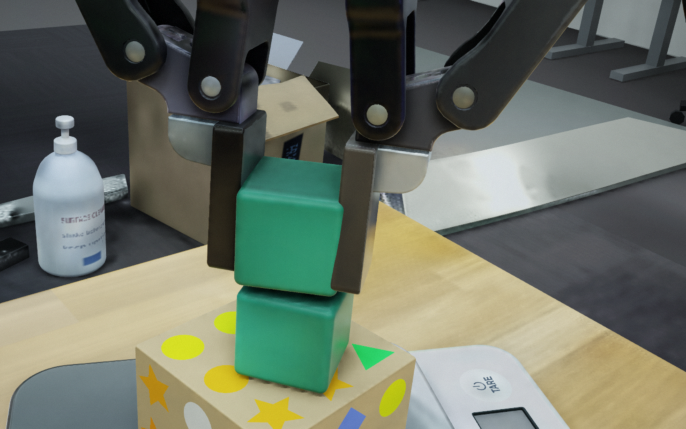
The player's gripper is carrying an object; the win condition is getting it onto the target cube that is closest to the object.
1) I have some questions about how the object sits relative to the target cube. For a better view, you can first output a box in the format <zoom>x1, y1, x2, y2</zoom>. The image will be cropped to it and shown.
<zoom>160, 140, 390, 370</zoom>
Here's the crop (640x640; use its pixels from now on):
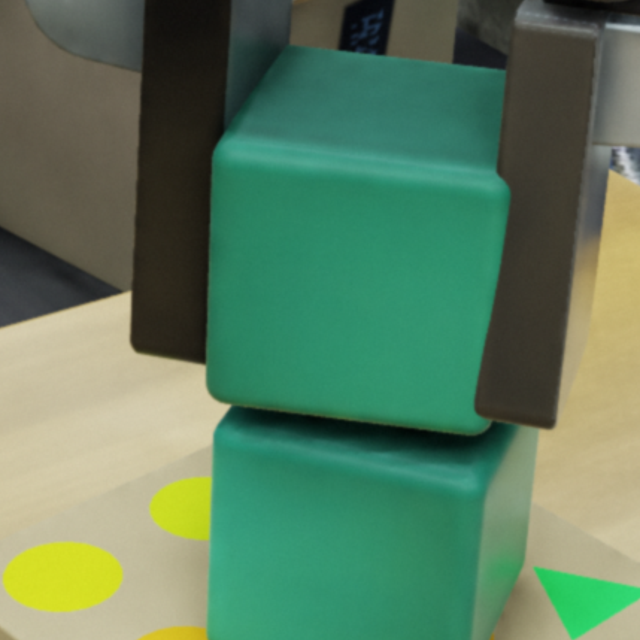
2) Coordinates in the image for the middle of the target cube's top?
(386, 386)
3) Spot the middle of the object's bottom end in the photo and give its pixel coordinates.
(367, 357)
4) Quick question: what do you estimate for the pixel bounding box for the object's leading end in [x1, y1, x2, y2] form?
[201, 278, 517, 446]
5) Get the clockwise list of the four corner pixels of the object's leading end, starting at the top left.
(260, 278), (517, 310), (488, 446), (201, 409)
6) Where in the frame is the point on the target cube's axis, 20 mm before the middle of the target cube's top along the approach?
(400, 194)
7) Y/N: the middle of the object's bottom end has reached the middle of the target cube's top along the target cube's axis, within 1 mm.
no
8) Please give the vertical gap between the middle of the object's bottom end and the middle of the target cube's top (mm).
2.9
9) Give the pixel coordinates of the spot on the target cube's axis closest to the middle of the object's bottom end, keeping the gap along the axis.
(388, 359)
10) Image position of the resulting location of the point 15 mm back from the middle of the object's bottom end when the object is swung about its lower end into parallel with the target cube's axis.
(377, 212)
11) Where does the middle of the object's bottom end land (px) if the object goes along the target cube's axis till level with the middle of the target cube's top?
(366, 383)
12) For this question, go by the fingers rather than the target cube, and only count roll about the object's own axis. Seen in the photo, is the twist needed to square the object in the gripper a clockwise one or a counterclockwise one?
It's a clockwise twist.
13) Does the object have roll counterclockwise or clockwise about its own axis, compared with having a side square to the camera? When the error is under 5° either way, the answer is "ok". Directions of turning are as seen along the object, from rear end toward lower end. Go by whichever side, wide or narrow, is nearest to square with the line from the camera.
clockwise
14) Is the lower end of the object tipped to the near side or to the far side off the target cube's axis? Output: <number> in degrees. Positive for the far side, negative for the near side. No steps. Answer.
0
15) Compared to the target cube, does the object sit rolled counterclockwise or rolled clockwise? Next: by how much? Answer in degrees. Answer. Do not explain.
9° counterclockwise
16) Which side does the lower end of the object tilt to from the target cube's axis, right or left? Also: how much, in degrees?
0°
